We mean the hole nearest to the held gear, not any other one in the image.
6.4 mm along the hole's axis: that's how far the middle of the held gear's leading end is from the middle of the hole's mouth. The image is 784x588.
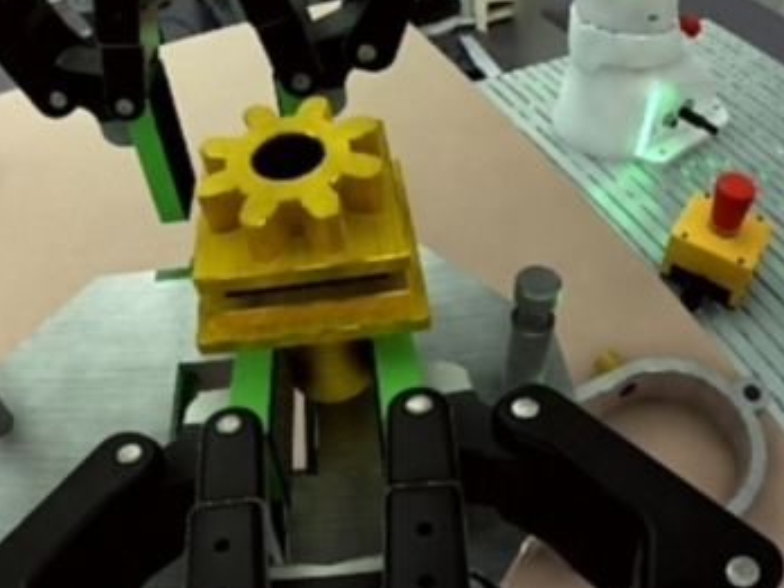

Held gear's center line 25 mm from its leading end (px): [319, 304]
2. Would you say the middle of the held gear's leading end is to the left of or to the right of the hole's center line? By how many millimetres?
25 mm right
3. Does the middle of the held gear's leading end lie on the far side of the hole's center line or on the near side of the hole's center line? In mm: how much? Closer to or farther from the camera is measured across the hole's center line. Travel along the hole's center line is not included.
4 mm to the far side
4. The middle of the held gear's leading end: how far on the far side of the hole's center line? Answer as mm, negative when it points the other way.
4
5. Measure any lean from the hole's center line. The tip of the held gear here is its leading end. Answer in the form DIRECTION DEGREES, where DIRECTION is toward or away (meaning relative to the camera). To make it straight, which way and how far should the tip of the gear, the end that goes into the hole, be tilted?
toward 5
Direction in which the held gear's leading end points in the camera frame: [0.16, 0.72, 0.68]
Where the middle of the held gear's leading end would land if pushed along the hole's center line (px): [334, 378]
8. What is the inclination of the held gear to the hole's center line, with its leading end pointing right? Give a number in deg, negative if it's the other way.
1
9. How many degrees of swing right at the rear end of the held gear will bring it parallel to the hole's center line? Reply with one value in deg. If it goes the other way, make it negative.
1
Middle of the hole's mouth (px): [242, 415]
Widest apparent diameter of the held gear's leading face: 90 px
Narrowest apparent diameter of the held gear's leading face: 75 px
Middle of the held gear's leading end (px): [332, 363]
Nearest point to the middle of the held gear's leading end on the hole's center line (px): [236, 401]
